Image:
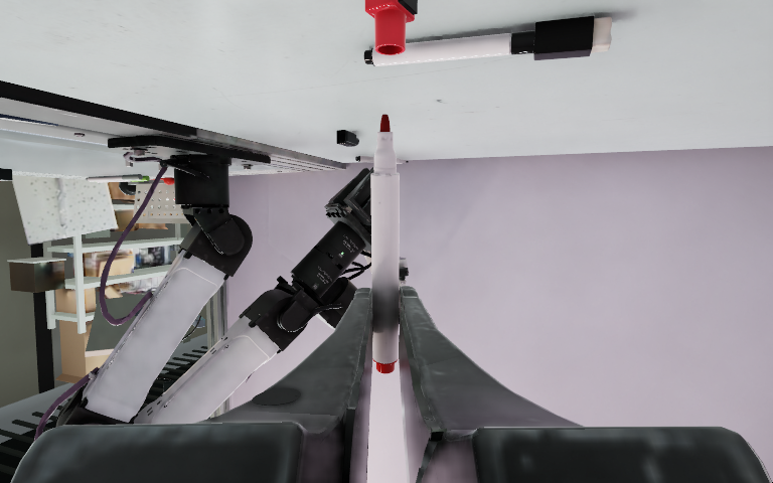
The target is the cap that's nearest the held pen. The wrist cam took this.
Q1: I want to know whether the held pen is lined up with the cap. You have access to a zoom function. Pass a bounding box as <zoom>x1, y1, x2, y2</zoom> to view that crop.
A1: <zoom>290, 0, 480, 190</zoom>
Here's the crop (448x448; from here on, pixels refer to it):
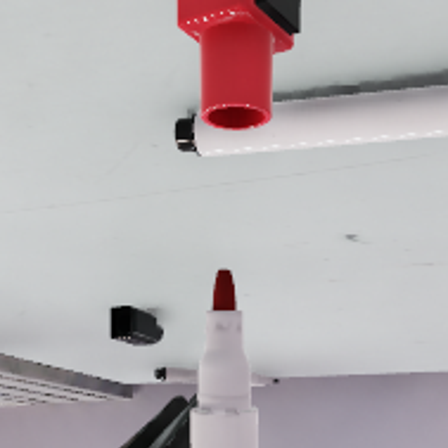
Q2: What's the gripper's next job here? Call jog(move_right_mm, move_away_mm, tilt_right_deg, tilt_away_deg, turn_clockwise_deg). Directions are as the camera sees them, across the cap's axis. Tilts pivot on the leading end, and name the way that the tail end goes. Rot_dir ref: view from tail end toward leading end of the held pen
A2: jog(1.5, 0.0, 0, -12, 0)
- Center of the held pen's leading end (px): (224, 268)
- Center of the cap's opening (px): (236, 117)
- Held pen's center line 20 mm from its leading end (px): (224, 422)
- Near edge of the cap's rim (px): (236, 106)
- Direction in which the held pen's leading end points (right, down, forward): [0.00, -0.96, -0.28]
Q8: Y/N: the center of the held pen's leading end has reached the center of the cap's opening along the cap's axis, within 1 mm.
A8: No
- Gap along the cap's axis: 19 mm
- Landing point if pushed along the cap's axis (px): (224, 117)
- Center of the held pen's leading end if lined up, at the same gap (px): (235, 268)
